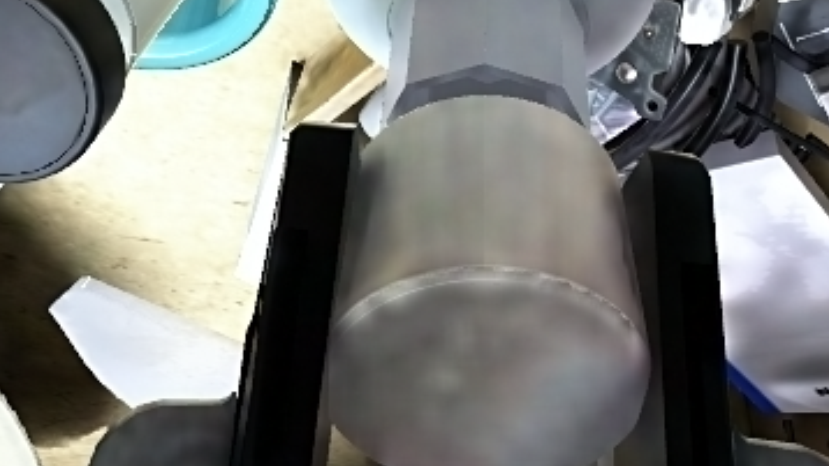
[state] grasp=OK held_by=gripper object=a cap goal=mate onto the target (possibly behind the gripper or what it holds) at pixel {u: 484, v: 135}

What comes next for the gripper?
Tilt the cap's back end 12° away from the camera, pivoting on its leading end. Shift the cap 1.6 mm away from the camera. Then slide it straight on.
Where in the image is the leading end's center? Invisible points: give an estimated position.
[484, 202]
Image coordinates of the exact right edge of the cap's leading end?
[620, 205]
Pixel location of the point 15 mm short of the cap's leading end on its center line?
[484, 304]
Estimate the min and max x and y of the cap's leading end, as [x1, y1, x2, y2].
[348, 93, 620, 296]
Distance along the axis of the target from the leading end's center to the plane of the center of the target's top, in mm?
11.2 mm
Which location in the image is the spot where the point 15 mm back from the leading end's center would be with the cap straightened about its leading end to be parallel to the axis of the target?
[480, 321]
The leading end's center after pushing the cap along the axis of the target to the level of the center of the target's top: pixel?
[487, 128]
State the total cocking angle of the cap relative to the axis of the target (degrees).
12°
